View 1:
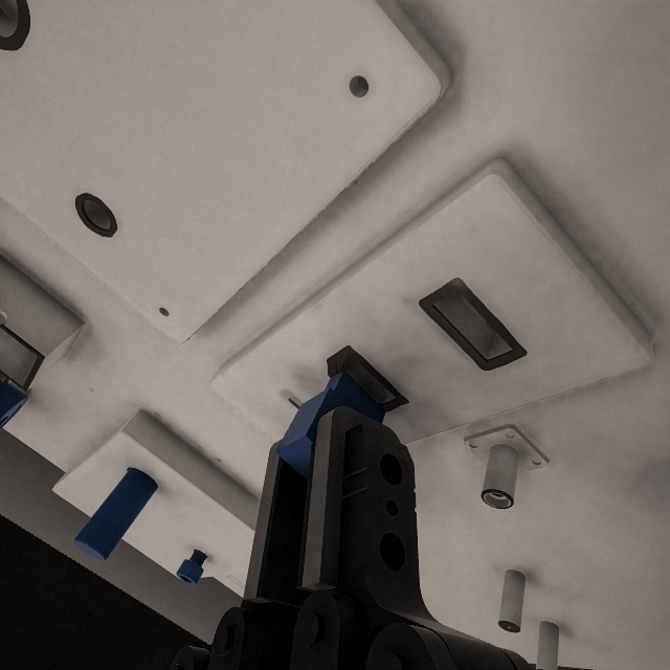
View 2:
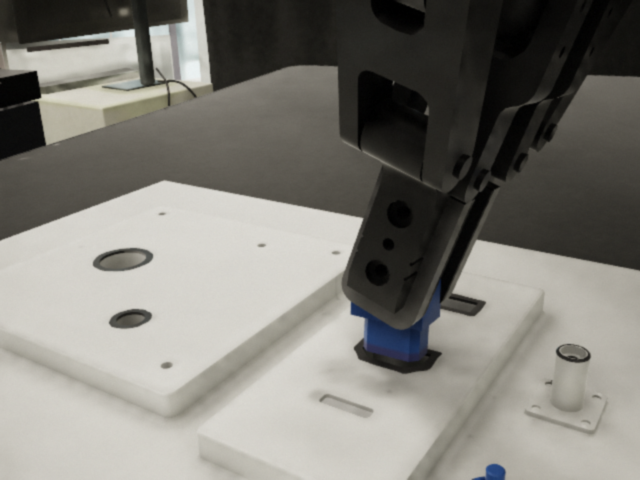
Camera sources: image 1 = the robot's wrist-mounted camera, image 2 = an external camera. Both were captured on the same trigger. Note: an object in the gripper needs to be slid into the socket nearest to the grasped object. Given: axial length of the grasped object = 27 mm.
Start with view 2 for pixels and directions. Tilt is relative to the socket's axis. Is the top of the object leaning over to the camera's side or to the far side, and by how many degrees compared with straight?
To the far side, 7 degrees.
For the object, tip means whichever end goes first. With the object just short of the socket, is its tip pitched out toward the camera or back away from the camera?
Out toward the camera
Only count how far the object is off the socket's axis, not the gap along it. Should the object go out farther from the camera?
Yes
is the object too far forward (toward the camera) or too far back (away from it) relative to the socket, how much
too far forward, 3.0 mm
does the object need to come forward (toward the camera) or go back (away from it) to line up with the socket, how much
back, 3.0 mm
